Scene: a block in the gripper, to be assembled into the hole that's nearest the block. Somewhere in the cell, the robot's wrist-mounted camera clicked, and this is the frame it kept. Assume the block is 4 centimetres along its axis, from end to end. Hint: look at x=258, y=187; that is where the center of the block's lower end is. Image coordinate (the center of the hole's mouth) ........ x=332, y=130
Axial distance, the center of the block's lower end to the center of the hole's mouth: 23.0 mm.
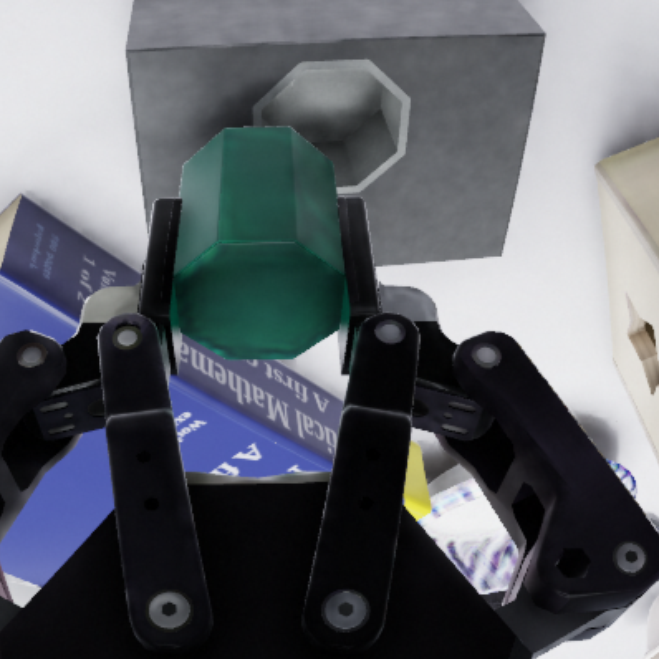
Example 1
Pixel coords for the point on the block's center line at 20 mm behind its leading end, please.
x=259, y=241

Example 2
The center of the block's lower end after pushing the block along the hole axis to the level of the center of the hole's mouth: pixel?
x=252, y=137

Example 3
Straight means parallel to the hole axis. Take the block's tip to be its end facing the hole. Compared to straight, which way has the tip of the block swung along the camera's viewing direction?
Toward the camera

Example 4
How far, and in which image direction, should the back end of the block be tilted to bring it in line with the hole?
4° to the right

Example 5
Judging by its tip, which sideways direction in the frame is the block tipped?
Right
